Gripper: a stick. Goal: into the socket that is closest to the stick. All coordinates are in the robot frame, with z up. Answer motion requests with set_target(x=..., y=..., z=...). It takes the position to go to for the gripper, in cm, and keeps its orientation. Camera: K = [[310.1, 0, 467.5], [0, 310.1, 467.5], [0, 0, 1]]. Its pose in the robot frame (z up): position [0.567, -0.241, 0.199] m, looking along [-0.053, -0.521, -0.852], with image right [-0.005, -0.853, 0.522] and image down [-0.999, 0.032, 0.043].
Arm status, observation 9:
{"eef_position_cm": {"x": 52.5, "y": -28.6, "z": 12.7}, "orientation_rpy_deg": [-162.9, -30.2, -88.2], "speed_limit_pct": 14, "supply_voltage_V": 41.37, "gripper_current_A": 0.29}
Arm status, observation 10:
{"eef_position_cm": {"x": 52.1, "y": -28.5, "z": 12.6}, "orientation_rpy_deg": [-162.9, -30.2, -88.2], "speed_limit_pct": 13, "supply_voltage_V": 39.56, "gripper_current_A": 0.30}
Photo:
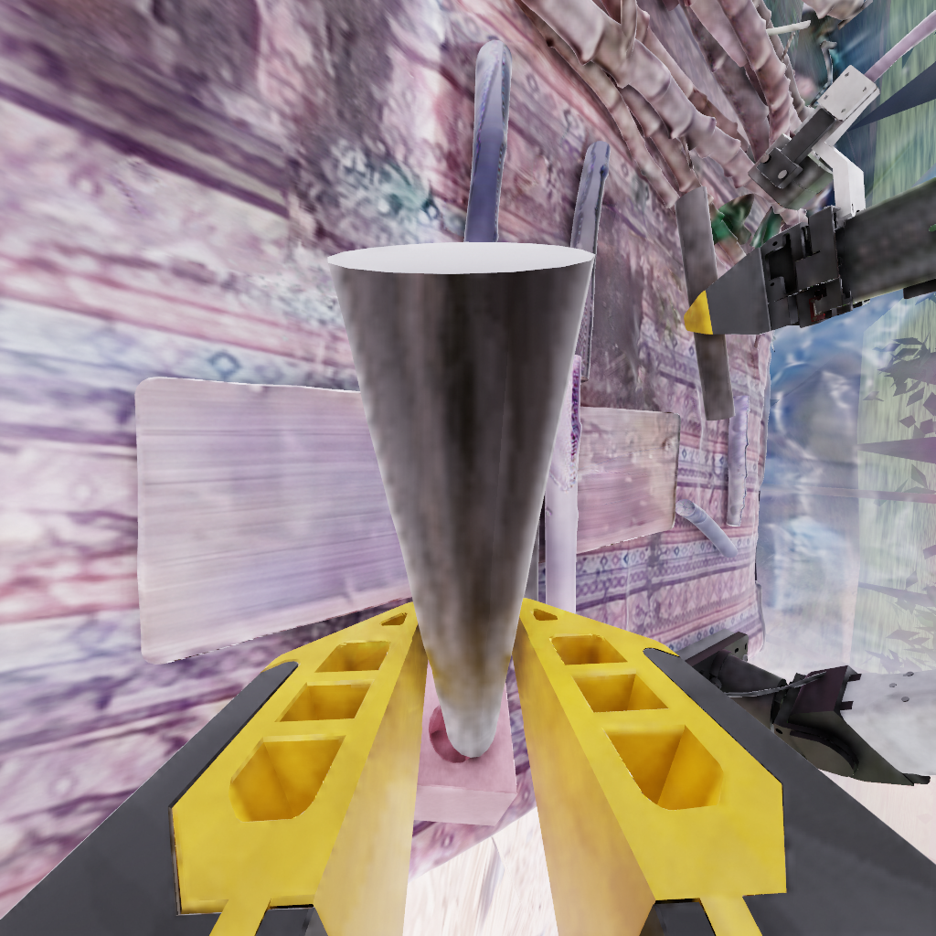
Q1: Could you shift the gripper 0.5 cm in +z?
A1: set_target(x=52.1, y=-28.5, z=13.1)
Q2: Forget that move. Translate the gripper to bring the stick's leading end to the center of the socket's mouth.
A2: set_target(x=51.7, y=-28.0, z=12.1)
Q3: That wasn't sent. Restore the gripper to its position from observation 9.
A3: set_target(x=52.5, y=-28.6, z=12.7)
